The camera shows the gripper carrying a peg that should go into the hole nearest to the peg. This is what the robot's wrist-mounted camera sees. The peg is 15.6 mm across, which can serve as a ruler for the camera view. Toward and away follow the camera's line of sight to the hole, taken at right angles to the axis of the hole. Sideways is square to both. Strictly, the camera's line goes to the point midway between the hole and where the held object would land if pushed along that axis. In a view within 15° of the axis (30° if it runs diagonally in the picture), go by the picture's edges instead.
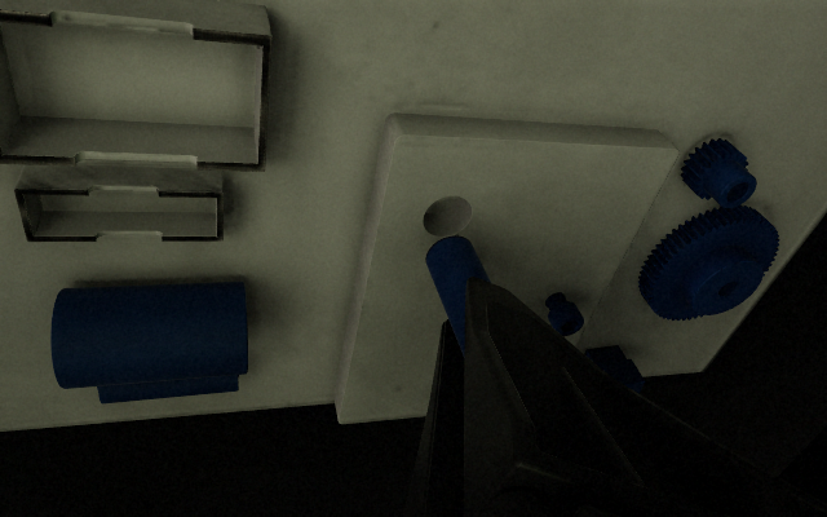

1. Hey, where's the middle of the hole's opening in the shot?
(447, 217)
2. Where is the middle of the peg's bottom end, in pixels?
(449, 254)
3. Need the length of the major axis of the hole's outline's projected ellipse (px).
50
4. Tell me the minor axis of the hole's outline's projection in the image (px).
37
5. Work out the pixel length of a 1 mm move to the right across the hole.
2.9
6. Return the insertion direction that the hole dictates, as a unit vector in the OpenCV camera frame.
[-0.24, -0.66, 0.71]
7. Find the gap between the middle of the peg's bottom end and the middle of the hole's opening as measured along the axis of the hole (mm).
21.3
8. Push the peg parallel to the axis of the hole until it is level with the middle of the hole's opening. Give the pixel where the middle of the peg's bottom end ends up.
(431, 213)
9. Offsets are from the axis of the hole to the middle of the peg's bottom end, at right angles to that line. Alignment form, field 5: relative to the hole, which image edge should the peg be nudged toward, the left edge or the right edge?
Right edge
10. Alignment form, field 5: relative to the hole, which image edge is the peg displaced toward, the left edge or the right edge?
Left edge
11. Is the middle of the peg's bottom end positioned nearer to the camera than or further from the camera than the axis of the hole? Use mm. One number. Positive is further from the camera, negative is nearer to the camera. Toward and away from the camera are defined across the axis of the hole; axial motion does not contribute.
-4.8
